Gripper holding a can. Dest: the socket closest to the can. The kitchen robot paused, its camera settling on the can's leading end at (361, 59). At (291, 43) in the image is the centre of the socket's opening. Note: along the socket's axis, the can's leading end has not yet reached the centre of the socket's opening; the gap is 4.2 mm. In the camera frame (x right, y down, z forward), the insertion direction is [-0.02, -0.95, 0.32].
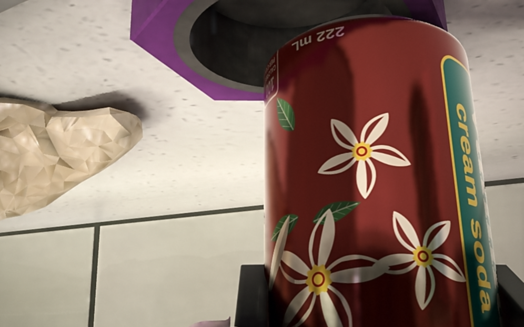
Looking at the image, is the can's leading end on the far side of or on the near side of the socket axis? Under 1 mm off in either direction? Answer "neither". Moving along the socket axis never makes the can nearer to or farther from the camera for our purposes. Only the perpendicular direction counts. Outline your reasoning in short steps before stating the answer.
Leading end at (361, 59), socket at (291, 43)
Gap along the axis ≈ 4.2 mm
Pushed straight in, it lands at (360, 46)
Its miss has a component of 9.7 px to the far side
Scale that way ≈ 1.73 px/mm
Offset = 9.7 / 1.73 = 5.6 mm
Answer: far side
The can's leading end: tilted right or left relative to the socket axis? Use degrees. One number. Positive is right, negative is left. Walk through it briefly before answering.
Leading end at (361, 59)
50 mm back along its center line: (372, 225)
If it were straight, that would be at (375, 227)
The difference has a component of 3.4 px left
At about 3.85 px/mm, that's 3.4 / 3.85 = 0.9 mm
Its rear end leans asin(0.9 / 50) = 1° that way, so its leading end points right
Answer: 1
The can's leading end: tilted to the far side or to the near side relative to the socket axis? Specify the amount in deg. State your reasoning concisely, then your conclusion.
Leading end at (361, 59)
50 mm back along its center line: (372, 225)
If it were straight, that would be at (375, 227)
The difference has a component of 1.4 px to the near side
At about 0.85 px/mm, that's 1.4 / 0.85 = 1.6 mm
Its rear end leans asin(1.6 / 50) = 2° that way, so its leading end points to the far side
Answer: far side, 2°
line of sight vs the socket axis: 60°
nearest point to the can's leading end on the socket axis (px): (292, 55)
